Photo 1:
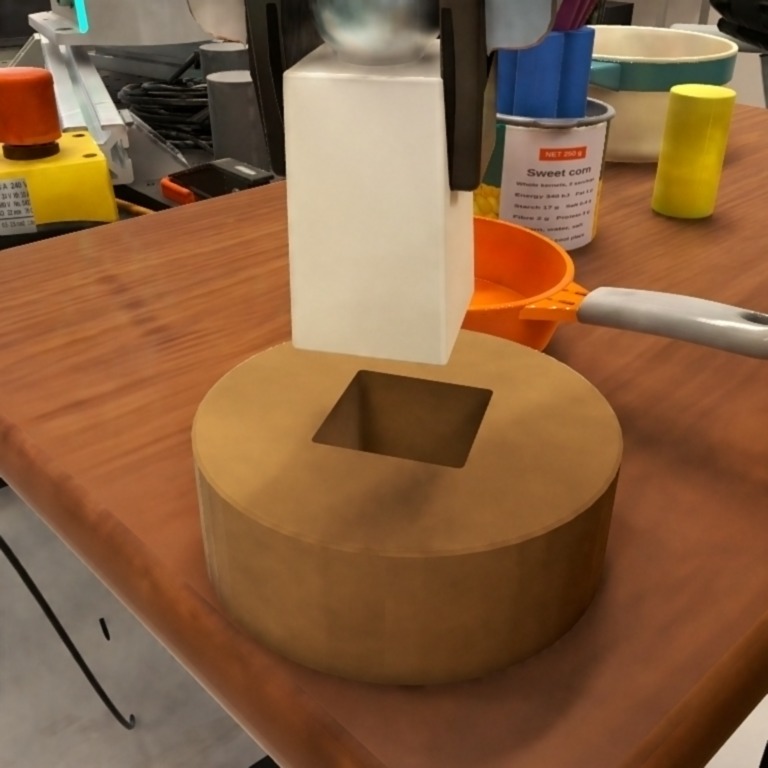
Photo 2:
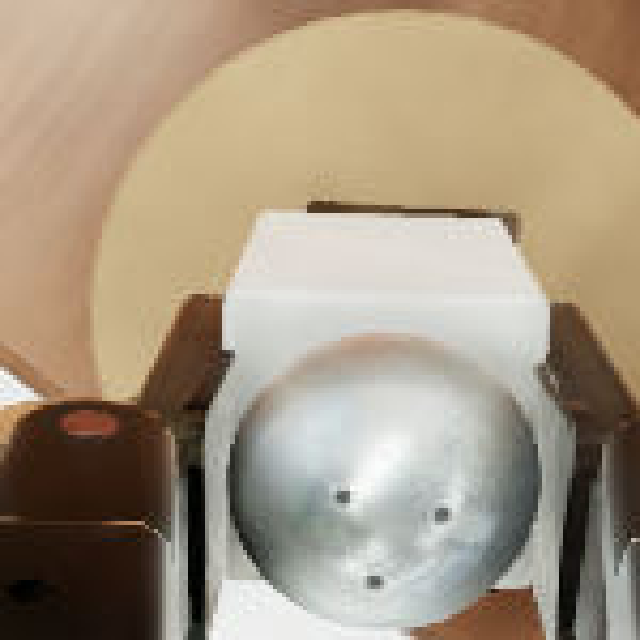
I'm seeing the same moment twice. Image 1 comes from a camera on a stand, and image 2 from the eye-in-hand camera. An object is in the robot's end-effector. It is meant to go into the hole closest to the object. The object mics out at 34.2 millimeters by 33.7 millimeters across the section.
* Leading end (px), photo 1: (387, 319)
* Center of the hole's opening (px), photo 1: (406, 414)
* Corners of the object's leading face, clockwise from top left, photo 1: (338, 277), (475, 291), (446, 368), (291, 350)
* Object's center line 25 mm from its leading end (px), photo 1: (385, 215)
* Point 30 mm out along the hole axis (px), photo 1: (409, 298)
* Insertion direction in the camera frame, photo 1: [-0.01, 0.87, 0.50]
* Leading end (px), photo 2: (376, 334)
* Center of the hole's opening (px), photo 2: (402, 316)
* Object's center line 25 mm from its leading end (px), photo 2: (378, 373)
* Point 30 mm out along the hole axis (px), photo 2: (413, 336)
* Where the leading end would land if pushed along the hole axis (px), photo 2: (372, 318)
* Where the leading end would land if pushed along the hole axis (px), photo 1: (386, 412)
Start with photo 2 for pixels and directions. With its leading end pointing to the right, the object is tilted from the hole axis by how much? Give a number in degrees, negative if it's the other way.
+1.0
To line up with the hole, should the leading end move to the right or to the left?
Right
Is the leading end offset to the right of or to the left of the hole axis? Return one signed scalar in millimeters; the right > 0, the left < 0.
-5
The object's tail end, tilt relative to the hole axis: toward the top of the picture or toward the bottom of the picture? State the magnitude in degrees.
4.6° down
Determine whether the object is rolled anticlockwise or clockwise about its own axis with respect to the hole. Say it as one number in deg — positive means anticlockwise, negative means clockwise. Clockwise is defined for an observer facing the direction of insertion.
+2.2
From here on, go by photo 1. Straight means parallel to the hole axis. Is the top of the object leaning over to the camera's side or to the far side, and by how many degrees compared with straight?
To the camera's side, 4.3 degrees.
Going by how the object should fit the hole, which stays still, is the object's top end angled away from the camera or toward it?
The top end is angled 4.3 degrees toward the camera.
